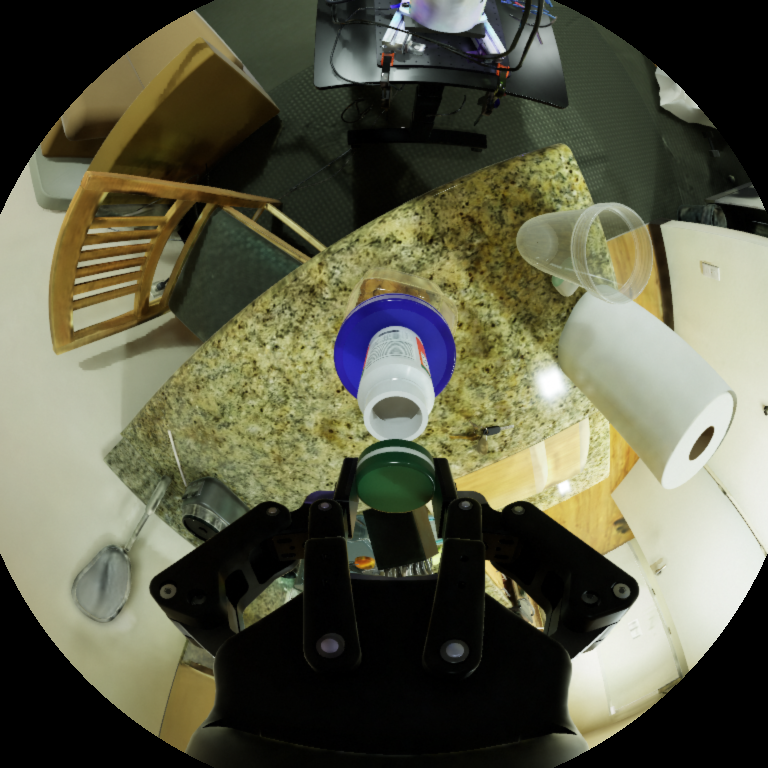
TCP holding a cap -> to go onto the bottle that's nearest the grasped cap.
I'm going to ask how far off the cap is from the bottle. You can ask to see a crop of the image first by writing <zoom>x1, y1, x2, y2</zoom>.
<zoom>320, 370, 490, 540</zoom>
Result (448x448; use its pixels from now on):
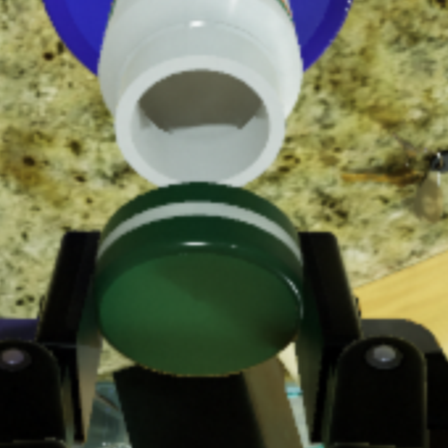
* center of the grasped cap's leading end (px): [199, 257]
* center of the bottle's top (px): [200, 129]
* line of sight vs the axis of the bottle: 35°
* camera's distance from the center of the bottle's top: 16.8 cm
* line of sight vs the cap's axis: 47°
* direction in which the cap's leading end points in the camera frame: [0.05, -0.50, 0.87]
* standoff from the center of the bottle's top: 34.6 mm
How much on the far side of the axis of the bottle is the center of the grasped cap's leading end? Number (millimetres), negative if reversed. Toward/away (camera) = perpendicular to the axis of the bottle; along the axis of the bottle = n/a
5.2
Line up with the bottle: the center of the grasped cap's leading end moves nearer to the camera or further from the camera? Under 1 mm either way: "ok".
nearer
